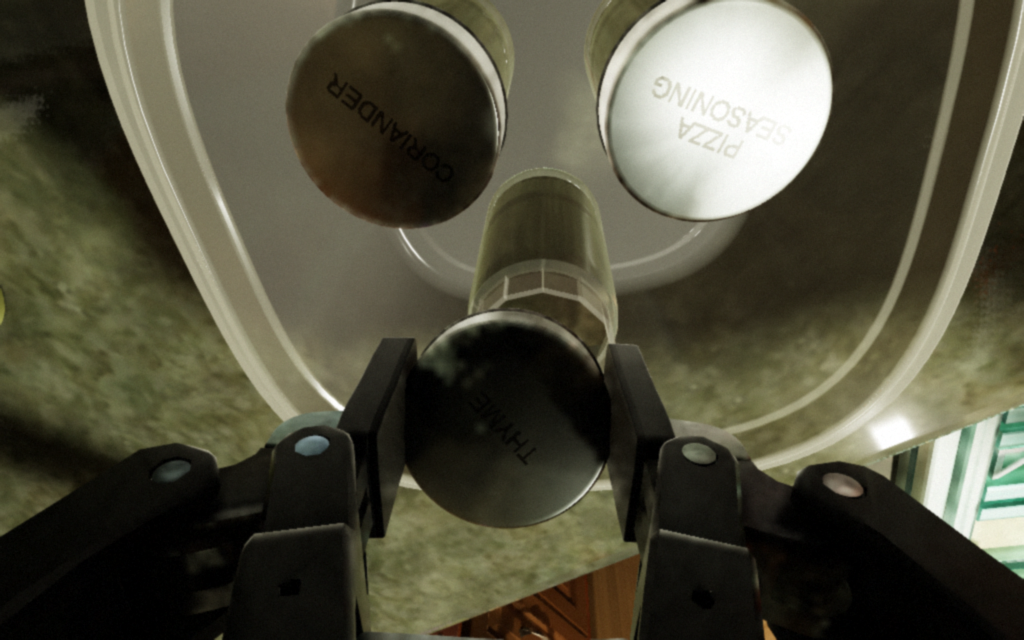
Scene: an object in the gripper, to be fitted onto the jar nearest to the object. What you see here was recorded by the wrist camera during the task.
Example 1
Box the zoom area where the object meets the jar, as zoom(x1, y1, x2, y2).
zoom(350, 170, 750, 570)
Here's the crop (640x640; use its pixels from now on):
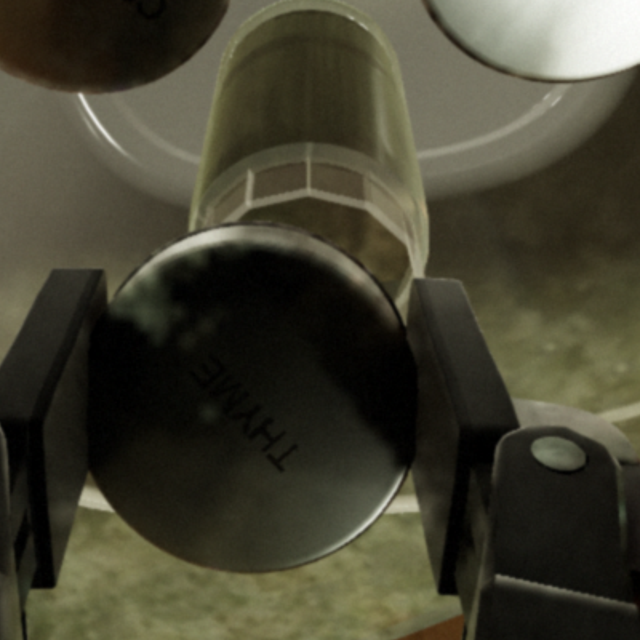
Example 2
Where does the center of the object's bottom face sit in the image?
x=251, y=379
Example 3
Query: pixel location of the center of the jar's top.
x=306, y=291
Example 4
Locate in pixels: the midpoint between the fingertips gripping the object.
x=250, y=331
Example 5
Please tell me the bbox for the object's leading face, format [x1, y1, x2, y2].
[92, 219, 413, 531]
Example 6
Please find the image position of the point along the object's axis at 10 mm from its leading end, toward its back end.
x=248, y=402
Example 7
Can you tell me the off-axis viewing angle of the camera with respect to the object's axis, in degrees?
17°
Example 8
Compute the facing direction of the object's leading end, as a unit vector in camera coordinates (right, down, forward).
[0.04, -0.14, 0.99]
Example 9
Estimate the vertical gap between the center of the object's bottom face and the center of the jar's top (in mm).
22.5 mm
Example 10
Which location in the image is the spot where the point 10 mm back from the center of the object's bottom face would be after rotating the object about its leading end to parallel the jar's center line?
x=247, y=431
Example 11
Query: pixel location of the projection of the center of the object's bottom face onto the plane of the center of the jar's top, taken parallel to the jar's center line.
x=259, y=284
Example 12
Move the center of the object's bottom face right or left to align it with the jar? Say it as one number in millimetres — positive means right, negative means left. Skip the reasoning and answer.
7.6
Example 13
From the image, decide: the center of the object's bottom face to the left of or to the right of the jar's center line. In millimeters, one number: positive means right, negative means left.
-7.6
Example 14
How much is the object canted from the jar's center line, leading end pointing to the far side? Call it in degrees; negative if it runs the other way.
25
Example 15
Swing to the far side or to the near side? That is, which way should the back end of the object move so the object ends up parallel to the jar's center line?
far side
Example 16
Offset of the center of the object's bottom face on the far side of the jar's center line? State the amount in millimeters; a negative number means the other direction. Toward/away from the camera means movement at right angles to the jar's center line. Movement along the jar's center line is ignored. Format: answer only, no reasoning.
-0.9
